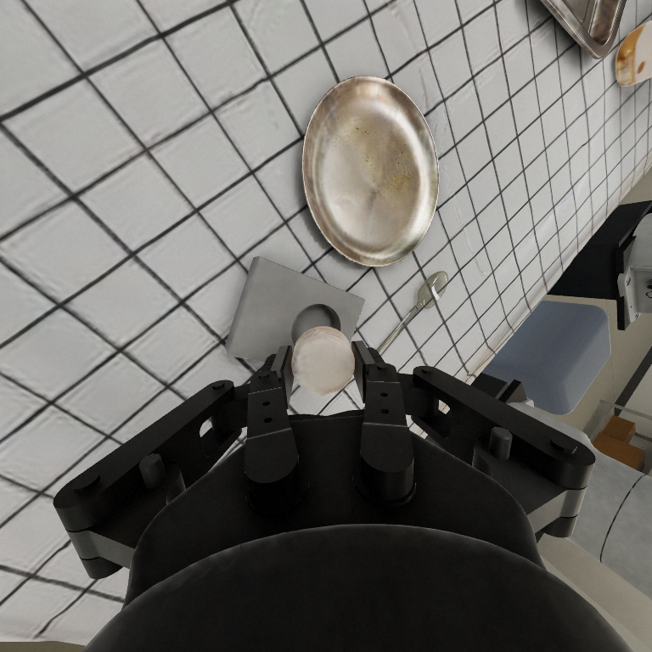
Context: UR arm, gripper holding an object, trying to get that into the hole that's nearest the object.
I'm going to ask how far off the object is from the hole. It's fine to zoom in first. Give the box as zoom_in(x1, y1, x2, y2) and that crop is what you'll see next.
zoom_in(230, 270, 370, 410)
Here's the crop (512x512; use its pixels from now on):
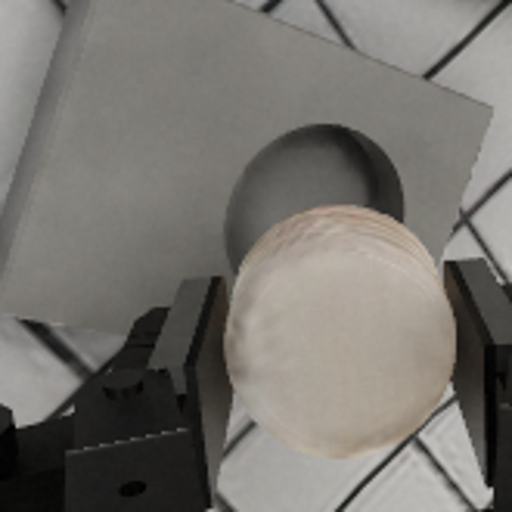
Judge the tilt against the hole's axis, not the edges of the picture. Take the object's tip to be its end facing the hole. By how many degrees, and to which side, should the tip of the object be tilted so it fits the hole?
24° to the left
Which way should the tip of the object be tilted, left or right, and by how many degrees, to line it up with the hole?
Left, 24 degrees
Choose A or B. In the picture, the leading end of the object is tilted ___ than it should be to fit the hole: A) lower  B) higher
B
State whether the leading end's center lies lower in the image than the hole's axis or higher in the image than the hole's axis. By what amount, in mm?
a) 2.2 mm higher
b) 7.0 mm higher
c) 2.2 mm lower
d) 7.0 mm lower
d
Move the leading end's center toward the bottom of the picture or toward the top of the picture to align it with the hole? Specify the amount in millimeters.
up, 7.0 mm
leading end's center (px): [338, 308]
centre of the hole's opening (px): [319, 225]
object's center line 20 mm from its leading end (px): [341, 359]
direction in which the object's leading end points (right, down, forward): [-0.04, -0.29, 0.96]
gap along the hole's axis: 31.0 mm
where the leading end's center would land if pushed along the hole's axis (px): [275, 262]
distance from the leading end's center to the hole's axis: 12.2 mm
